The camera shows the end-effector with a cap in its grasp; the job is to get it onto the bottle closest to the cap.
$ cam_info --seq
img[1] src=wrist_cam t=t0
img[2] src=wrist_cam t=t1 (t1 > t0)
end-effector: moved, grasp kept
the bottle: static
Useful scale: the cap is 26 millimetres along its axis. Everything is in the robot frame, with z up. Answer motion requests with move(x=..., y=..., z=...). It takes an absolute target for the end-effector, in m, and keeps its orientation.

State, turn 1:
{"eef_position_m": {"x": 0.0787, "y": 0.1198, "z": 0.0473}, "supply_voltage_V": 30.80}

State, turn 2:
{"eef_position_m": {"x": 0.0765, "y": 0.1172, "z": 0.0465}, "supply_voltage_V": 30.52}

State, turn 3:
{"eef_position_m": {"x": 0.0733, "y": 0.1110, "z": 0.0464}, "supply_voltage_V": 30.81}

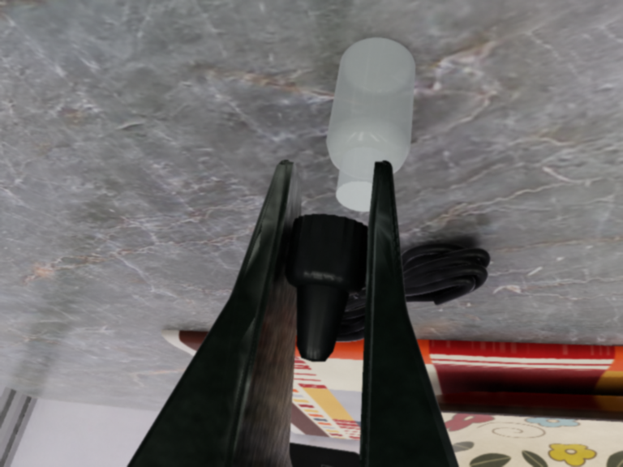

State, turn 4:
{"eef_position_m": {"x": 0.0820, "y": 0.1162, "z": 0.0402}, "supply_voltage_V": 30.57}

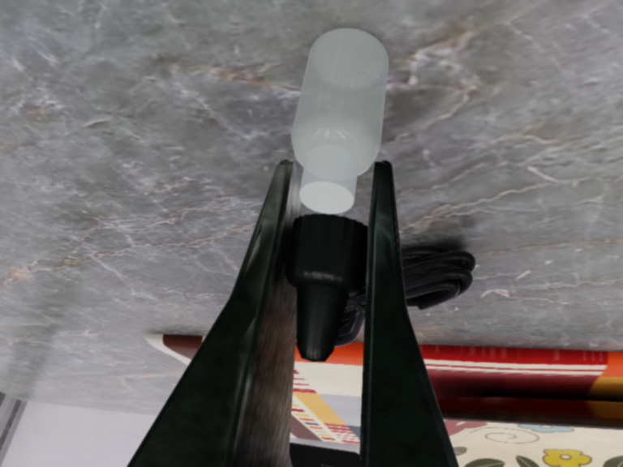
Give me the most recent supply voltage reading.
30.57 V
